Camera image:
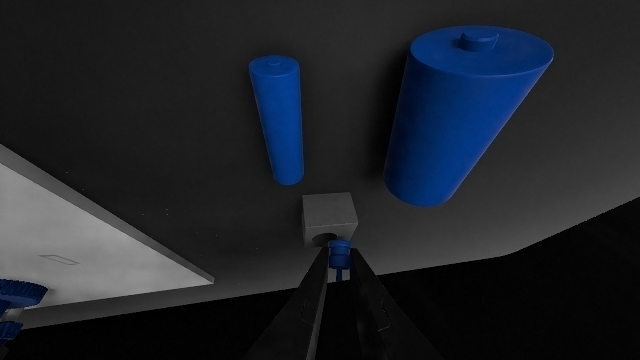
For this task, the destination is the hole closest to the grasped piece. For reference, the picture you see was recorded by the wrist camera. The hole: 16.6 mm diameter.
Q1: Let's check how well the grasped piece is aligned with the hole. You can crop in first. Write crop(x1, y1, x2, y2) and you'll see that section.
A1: crop(280, 210, 390, 320)
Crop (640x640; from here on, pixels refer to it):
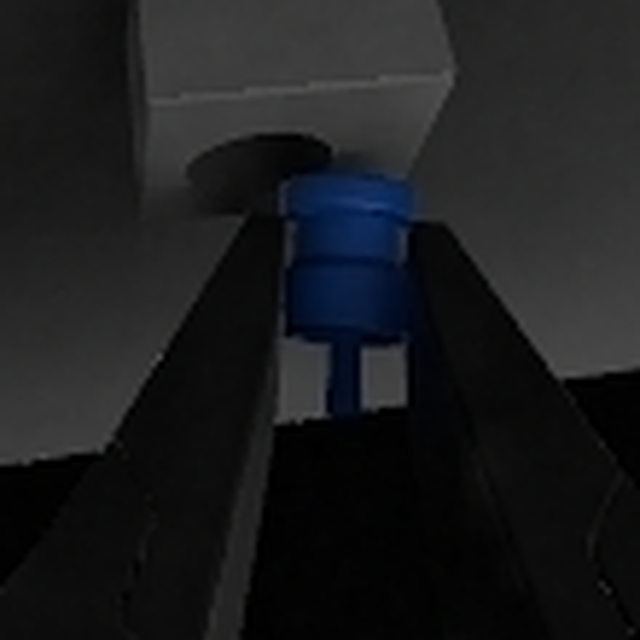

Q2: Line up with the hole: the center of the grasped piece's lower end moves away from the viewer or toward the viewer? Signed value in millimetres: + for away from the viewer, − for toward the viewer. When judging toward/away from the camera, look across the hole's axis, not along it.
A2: +0.1

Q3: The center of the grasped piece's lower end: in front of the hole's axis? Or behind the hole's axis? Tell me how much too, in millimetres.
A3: 0.1 mm in front

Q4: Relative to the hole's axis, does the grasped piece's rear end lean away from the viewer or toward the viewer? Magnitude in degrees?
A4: 7° away

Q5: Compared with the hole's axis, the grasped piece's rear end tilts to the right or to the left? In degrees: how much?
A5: 12° left

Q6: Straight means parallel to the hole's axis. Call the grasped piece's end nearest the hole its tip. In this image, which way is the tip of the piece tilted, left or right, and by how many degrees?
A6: Right, 12 degrees

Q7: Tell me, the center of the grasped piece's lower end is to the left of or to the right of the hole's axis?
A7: right

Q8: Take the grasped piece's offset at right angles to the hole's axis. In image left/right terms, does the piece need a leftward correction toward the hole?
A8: Yes
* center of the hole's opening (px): (259,165)
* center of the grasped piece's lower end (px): (347,188)
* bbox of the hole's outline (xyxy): [185, 132, 333, 195]
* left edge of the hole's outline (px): (185,178)
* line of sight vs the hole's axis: 68°
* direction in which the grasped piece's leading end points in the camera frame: [0.07, -0.86, 0.51]
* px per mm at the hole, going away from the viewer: 3.5
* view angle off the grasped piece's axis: 77°
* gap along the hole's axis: 4.3 mm
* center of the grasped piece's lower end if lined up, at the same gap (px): (265,202)
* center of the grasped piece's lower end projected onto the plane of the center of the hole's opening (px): (339,150)
